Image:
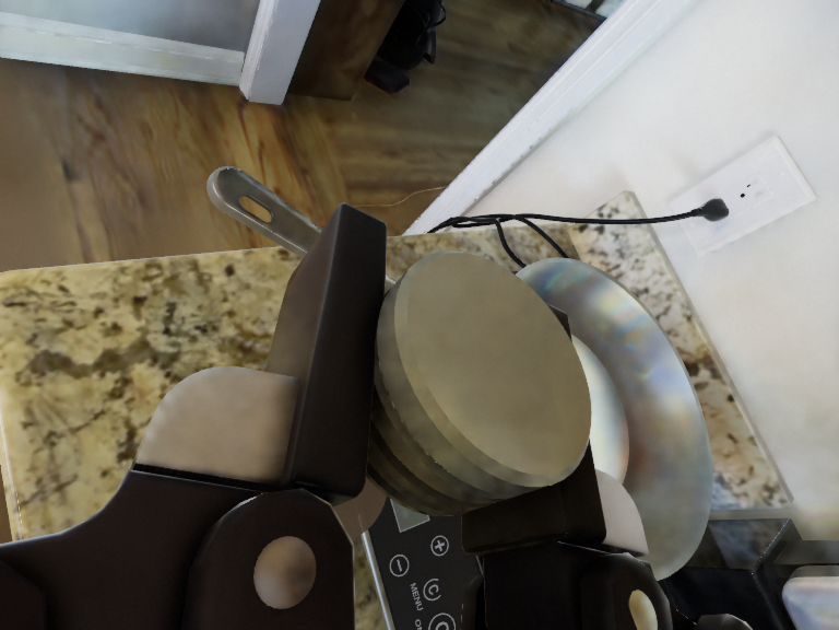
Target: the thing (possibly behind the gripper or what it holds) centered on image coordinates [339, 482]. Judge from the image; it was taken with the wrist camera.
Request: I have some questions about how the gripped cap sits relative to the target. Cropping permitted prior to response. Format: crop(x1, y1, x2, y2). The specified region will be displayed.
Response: crop(150, 180, 600, 630)
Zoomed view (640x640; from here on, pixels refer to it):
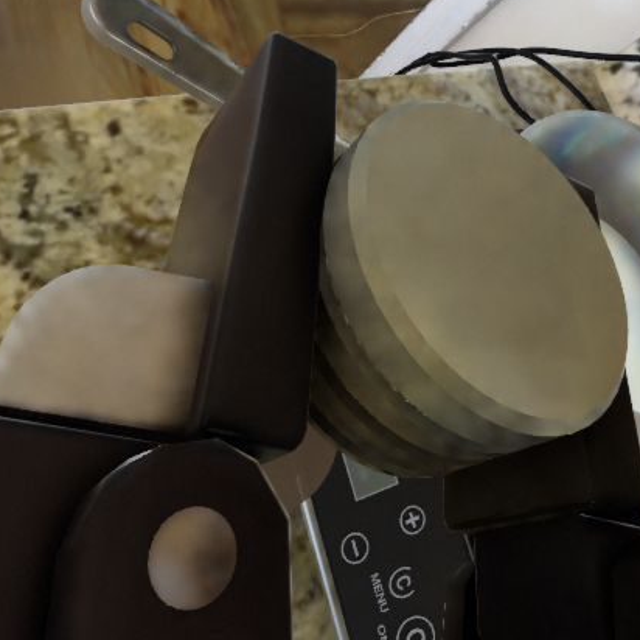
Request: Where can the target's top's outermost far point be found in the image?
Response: (336, 407)
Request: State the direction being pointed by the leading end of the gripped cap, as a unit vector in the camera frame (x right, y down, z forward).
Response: [-0.56, 0.49, 0.67]
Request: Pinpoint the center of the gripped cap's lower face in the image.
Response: (395, 316)
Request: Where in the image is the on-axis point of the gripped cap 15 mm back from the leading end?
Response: (494, 253)
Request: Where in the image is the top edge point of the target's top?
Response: (252, 353)
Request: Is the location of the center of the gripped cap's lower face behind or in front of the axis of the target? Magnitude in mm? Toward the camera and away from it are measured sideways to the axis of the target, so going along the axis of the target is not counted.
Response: In front, 4.1 mm
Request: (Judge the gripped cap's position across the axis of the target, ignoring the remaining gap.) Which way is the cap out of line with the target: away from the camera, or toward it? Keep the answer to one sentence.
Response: It is out of line toward the camera.
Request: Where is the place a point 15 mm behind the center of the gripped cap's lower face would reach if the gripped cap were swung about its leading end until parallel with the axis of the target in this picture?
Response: (489, 277)
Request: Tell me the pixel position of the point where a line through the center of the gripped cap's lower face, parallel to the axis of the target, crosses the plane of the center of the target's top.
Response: (234, 383)
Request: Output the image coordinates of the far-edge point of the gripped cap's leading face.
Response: (492, 294)
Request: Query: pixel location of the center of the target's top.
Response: (270, 430)
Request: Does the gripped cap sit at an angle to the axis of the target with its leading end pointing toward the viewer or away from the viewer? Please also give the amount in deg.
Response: Toward, 6.7°
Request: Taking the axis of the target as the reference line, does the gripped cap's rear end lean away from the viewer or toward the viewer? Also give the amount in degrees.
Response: Away, 6.7°
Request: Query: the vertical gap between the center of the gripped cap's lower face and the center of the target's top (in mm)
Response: 50.3 mm
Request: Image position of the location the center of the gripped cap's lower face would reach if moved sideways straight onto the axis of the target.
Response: (452, 390)
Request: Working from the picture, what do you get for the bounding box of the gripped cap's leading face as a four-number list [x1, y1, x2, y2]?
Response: [256, 185, 508, 478]
